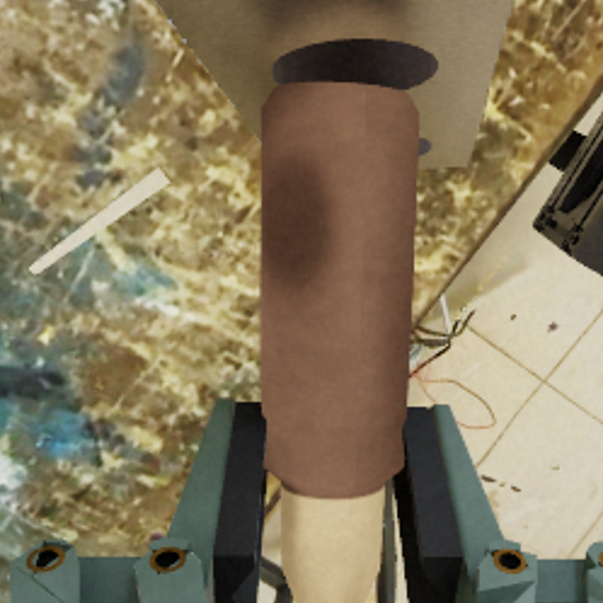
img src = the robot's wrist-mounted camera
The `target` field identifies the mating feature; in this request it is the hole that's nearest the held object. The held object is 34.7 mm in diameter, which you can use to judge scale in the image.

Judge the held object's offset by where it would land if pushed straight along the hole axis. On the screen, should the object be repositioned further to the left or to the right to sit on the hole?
It should be repositioned further to the right.
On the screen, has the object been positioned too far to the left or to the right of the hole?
It has been positioned too far to the left.
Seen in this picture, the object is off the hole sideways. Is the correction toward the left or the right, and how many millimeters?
Toward the right, 3.2 mm
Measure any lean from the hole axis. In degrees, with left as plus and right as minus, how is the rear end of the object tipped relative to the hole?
+5°
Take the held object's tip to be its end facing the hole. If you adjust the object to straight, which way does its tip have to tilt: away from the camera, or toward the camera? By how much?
Away from the camera, 9 degrees
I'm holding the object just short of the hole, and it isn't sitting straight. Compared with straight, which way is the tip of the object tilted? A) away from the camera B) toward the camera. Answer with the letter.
B
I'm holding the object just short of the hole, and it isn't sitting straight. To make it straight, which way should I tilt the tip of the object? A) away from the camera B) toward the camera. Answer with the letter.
A
